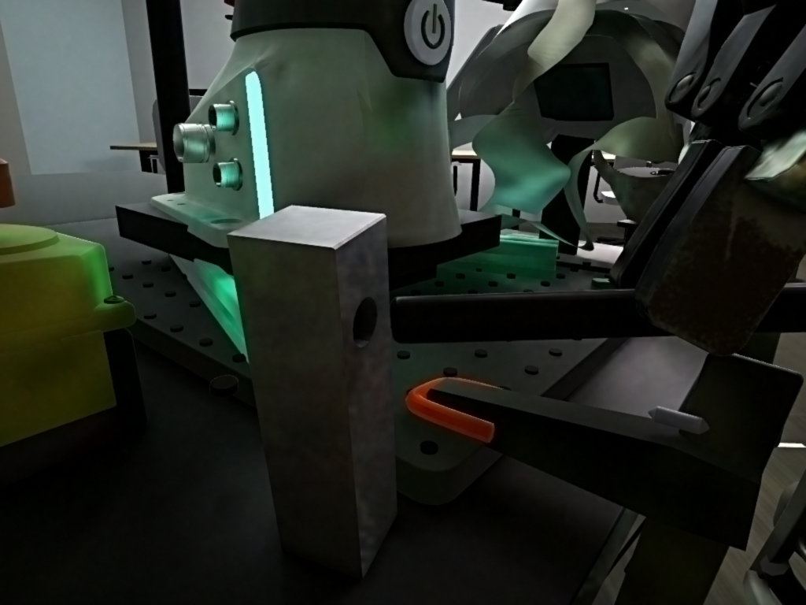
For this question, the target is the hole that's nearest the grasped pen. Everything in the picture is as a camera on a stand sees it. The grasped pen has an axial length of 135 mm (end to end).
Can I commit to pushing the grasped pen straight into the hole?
Not yet. Swing the grasped pen's rear end 12° toward the bottom of the picture and 17° to the near side, pivoting on its leading end. Shift the grasped pen 1.3 mm toward the bottom of the picture and 2.2 mm to the near side. Then slide it straight in.
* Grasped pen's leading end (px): [390, 320]
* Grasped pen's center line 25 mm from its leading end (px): [503, 316]
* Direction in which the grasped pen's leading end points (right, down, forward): [-1.00, 0.04, 0.05]
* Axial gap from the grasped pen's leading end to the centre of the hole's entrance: 5.1 mm
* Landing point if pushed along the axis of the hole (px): [370, 316]
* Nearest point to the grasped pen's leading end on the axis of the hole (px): [386, 325]
